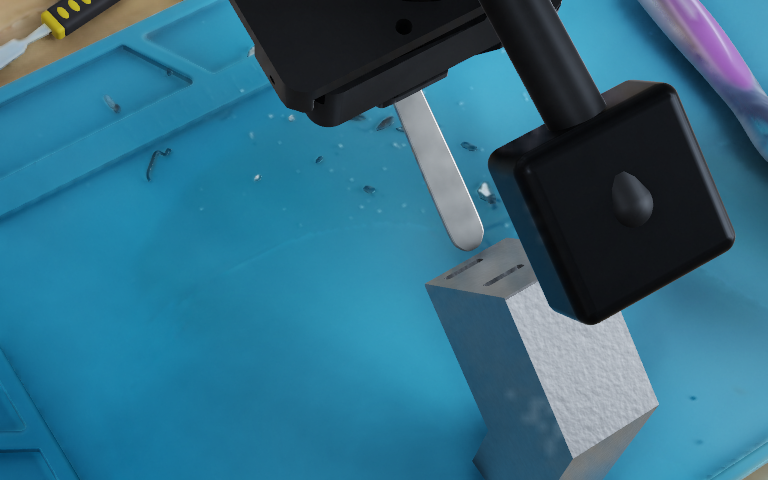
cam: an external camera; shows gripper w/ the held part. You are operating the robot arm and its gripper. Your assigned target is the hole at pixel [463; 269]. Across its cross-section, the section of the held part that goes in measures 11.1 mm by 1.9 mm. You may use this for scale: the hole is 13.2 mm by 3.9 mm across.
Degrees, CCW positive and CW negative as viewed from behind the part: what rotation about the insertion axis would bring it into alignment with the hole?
9°
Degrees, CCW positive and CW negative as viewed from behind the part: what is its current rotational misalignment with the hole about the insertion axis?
-9°
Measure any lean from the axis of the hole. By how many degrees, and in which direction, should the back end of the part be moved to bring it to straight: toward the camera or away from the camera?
4°, away from the camera
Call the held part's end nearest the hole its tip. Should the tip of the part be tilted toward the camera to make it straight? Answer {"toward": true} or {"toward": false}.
{"toward": true}
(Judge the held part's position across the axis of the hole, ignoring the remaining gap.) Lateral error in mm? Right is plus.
5 mm
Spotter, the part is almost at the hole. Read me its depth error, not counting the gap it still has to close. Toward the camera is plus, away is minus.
-8 mm
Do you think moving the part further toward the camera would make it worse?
No
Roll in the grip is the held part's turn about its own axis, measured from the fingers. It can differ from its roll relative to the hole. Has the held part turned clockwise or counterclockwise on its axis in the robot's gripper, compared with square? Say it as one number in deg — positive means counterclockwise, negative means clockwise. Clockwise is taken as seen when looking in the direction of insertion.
0
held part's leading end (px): [473, 248]
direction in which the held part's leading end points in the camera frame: [0.40, 0.87, 0.29]
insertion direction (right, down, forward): [0.39, 0.89, 0.23]
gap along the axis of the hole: 2 mm
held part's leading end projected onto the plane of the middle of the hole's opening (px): [476, 255]
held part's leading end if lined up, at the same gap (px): [460, 262]
